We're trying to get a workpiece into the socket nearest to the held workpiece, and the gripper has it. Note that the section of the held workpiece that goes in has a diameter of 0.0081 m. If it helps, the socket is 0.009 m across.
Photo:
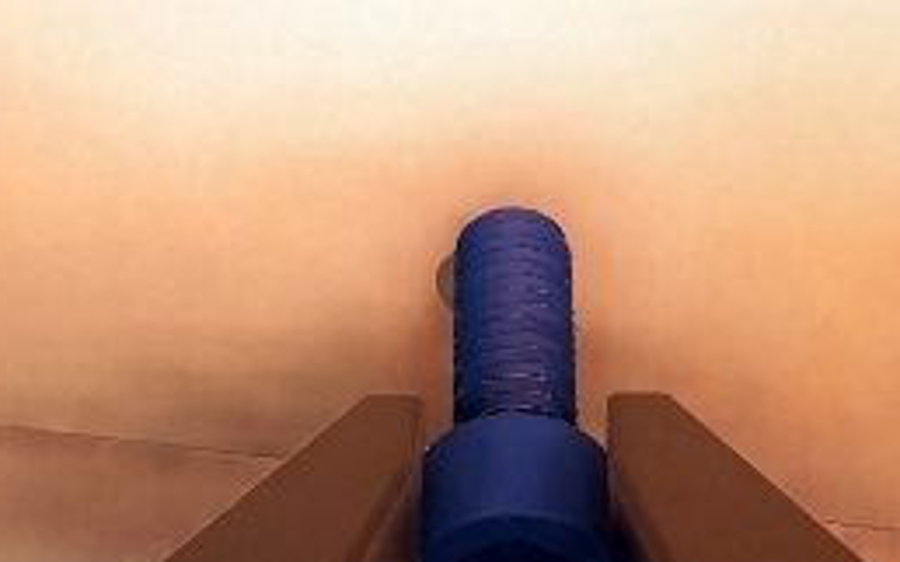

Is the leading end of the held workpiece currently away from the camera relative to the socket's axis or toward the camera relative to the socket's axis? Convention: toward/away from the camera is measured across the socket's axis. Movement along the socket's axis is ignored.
Toward
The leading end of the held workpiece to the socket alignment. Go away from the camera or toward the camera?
Away
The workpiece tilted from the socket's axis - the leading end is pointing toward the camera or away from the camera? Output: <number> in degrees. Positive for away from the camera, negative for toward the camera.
1
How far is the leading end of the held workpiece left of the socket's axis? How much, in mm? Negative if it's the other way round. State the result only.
-0.4
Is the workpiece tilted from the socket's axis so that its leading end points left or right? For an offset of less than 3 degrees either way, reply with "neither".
Left
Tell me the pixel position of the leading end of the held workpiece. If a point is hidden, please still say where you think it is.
[513, 248]
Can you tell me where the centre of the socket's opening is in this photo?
[497, 290]
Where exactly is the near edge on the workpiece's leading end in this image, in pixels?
[522, 207]
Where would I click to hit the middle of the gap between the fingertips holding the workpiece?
[529, 436]
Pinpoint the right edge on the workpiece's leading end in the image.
[571, 255]
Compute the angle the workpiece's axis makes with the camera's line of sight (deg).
45 degrees
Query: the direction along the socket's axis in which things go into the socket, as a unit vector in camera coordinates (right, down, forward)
[0.23, -0.70, 0.68]
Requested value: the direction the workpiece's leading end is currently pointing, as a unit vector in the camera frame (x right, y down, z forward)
[0.07, -0.71, 0.70]
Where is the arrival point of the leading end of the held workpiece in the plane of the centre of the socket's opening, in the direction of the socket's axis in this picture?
[519, 223]
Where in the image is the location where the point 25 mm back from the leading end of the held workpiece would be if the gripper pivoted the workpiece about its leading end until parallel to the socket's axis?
[448, 524]
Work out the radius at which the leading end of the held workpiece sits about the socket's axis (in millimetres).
7.2 mm
